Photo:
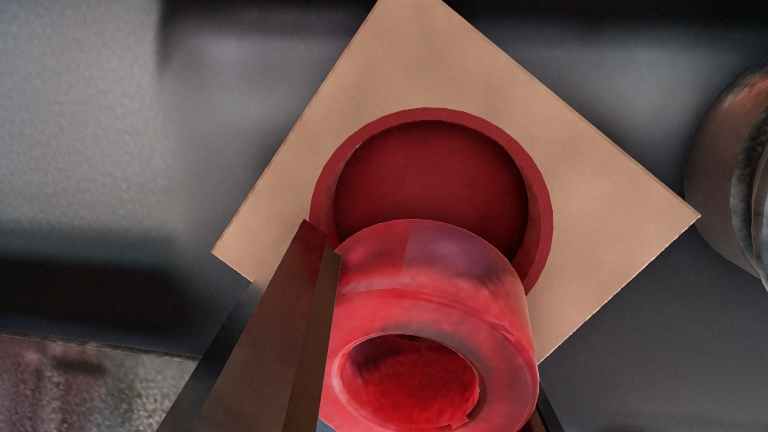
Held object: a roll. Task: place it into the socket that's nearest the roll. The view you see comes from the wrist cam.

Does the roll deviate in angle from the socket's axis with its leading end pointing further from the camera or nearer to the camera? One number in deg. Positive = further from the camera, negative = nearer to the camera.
-14
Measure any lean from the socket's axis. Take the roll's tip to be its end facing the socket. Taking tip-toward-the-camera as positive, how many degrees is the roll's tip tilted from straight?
14 degrees
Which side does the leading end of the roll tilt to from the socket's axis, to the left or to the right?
Right
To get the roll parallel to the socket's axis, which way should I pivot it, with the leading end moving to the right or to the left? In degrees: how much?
2° left
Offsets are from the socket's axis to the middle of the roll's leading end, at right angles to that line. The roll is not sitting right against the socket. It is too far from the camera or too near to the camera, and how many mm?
Too far from the camera, by 10 mm.
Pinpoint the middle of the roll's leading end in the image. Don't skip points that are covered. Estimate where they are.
(419, 303)
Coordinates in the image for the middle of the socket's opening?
(427, 231)
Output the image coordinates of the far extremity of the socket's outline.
(419, 328)
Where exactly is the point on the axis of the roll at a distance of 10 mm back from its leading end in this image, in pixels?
(412, 354)
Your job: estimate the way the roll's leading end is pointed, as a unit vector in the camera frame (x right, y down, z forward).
[0.16, -0.51, 0.84]
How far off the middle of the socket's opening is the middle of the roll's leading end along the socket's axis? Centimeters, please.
0.5 cm
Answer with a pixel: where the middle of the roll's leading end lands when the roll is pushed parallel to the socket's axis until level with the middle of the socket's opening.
(420, 289)
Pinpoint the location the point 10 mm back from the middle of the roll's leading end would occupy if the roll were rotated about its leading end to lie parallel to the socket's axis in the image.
(416, 339)
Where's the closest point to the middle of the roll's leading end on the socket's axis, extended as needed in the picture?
(426, 242)
